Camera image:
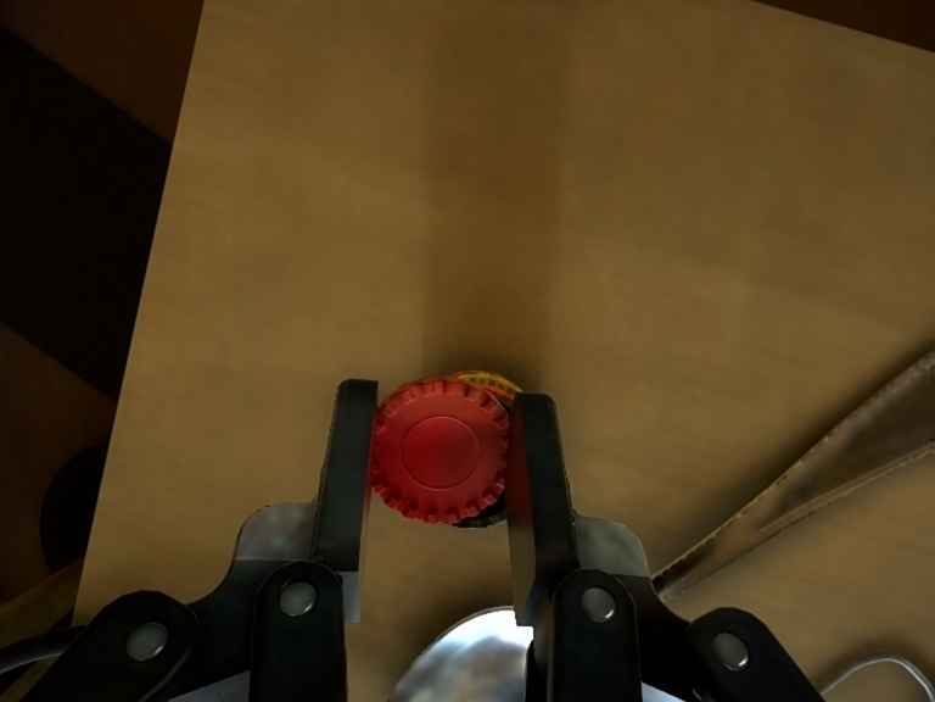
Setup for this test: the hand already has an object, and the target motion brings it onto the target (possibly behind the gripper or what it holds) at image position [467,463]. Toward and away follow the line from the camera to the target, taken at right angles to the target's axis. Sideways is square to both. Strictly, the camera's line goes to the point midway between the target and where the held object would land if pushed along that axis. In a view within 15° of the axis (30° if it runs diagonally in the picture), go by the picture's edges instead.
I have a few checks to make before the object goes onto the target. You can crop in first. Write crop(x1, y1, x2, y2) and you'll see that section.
crop(240, 280, 580, 620)
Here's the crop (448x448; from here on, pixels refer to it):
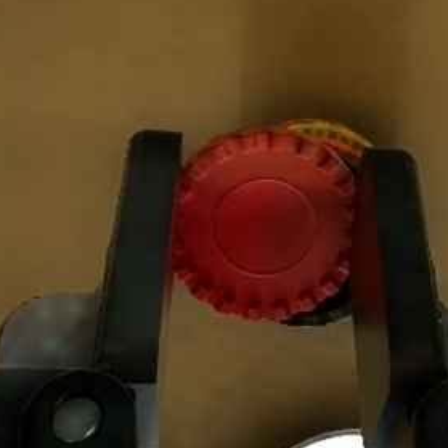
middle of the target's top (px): (300, 240)
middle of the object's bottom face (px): (263, 217)
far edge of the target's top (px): (264, 320)
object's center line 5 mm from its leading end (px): (265, 230)
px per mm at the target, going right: 5.9
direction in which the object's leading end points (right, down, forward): [-0.08, -0.24, 0.97]
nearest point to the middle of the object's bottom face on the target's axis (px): (295, 254)
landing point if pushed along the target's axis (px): (270, 206)
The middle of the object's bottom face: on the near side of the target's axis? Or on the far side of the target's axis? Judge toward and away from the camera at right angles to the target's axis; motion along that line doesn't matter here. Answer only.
near side
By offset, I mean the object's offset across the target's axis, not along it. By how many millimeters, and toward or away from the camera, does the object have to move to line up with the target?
3.5 mm away from the camera.
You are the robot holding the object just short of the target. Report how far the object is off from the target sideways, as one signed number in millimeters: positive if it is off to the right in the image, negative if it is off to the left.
-7.1 mm
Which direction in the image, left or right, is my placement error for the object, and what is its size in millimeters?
Left, 7.1 mm
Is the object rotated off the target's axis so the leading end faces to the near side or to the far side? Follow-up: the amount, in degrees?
0°
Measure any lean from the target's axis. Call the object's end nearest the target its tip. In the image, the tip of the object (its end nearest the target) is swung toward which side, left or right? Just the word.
left
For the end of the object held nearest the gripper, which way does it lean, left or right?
right
